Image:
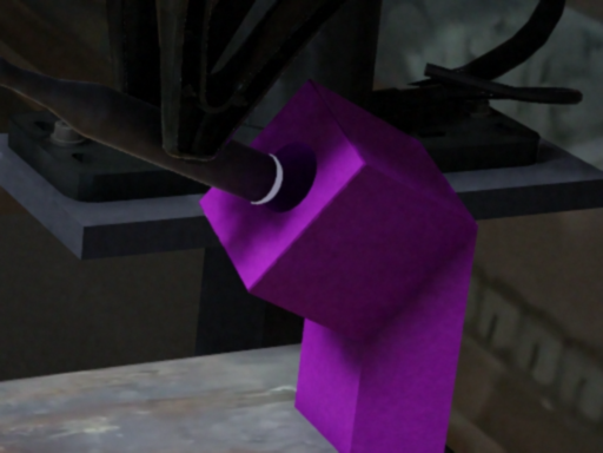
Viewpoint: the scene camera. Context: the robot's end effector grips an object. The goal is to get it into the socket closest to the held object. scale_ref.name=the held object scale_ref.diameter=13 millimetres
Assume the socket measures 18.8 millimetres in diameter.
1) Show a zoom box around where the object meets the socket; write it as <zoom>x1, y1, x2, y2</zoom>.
<zoom>110, 20, 380, 290</zoom>
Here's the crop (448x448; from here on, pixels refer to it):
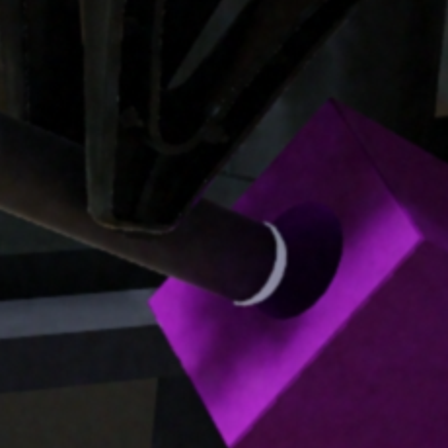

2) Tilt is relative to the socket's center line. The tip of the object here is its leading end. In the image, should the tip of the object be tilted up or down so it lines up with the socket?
down

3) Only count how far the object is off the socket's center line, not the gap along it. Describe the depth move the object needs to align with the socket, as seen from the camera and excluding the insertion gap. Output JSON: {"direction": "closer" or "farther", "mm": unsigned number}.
{"direction": "closer", "mm": 4.1}

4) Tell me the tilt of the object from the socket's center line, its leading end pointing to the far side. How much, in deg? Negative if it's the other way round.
-1
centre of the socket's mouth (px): (295, 260)
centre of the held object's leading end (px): (264, 268)
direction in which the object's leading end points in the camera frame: [0.70, 0.28, 0.66]
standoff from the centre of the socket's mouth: 1.3 mm
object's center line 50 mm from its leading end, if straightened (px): (27, 147)
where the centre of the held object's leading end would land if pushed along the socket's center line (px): (270, 271)
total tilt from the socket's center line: 4 degrees
